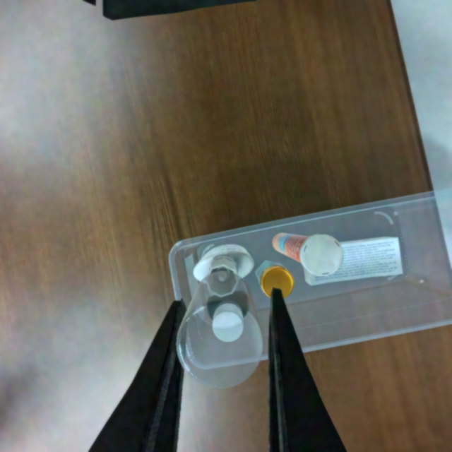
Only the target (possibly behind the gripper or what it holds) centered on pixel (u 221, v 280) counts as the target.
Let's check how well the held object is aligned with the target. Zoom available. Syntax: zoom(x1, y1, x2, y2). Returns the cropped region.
zoom(130, 230, 290, 390)
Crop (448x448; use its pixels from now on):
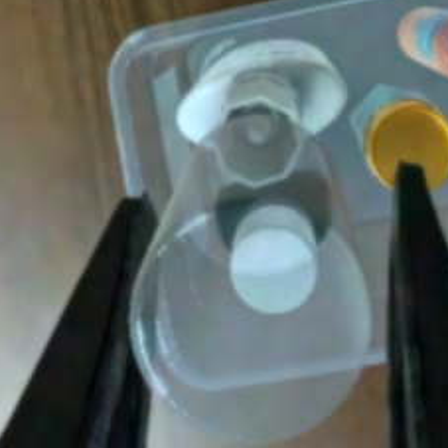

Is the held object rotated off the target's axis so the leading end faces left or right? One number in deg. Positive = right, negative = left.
0

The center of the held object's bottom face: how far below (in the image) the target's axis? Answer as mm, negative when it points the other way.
-3

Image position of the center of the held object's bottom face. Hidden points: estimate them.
(260, 194)

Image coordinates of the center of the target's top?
(256, 141)

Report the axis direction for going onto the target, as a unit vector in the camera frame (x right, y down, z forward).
[0.02, 0.00, 1.00]

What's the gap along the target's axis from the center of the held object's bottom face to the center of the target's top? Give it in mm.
Unclear when looking along the axis: about 41 to 59 mm. A side view would settle it.

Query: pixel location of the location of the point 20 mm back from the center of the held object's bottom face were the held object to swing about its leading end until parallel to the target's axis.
(256, 235)

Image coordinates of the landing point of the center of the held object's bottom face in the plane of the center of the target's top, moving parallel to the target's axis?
(265, 132)
